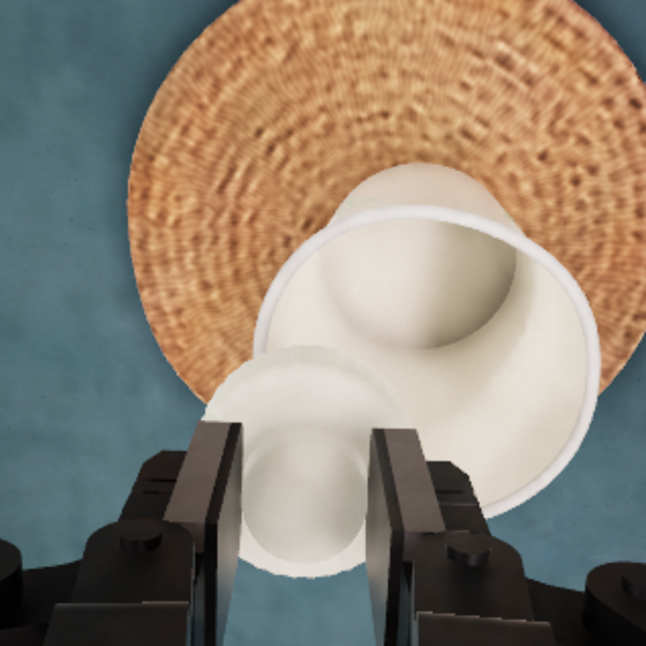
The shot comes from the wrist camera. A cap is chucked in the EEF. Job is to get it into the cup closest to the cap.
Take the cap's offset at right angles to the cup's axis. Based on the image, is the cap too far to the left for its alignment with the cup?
Yes

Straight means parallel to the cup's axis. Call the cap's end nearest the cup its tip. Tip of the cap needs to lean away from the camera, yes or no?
No

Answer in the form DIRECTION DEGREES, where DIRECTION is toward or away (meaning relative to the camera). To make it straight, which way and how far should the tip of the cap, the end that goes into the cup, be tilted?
toward 11.1

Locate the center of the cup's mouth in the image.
[422, 376]

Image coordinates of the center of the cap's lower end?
[305, 449]

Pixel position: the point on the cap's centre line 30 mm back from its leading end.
[304, 510]

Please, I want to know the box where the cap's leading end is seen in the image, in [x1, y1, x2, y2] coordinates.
[197, 344, 414, 551]

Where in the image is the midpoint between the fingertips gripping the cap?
[304, 501]

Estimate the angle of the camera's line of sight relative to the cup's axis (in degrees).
24.4°

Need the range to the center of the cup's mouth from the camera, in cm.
21.5 cm

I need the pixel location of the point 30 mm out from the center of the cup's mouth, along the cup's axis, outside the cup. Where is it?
[427, 444]

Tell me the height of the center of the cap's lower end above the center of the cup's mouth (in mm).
34.7 mm

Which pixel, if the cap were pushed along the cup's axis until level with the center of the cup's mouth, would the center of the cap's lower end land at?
[318, 371]

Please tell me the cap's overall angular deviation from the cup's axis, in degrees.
11.7°
